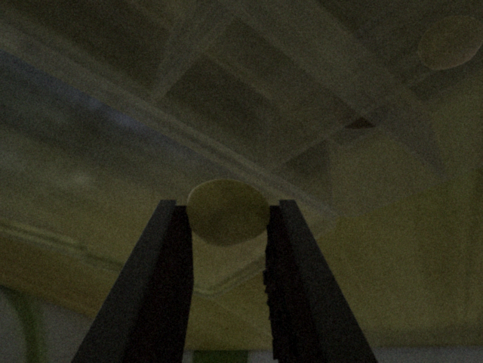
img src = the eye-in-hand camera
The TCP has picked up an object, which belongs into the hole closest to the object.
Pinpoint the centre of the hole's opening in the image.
(255,110)
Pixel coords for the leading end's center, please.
(227,203)
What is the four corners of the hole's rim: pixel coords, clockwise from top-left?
(236,15), (360,114), (267,170), (153,106)
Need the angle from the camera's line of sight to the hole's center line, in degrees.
45.4°
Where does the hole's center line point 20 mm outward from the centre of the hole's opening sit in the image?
(250,188)
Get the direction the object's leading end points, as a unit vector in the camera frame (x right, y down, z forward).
[0.03, -0.65, 0.76]
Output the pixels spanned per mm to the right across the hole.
4.7
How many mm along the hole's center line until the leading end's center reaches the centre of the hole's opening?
19 mm
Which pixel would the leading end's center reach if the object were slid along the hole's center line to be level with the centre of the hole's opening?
(233,134)
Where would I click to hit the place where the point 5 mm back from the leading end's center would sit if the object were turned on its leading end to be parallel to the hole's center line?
(224,225)
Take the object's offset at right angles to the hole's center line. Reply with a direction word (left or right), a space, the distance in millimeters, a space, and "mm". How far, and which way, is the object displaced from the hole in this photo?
left 4 mm
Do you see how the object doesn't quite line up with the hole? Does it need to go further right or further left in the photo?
It needs to go further right.
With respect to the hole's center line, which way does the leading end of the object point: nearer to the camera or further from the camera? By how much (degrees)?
Further, 15.4°
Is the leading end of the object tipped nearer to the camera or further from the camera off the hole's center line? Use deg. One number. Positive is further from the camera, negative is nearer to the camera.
15.4
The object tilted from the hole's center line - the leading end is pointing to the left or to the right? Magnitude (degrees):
Left, 1.3°
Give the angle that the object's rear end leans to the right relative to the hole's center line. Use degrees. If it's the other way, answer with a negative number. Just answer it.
1.3
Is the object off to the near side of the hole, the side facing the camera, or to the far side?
far
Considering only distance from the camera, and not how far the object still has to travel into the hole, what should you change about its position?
Move it closer to the camera
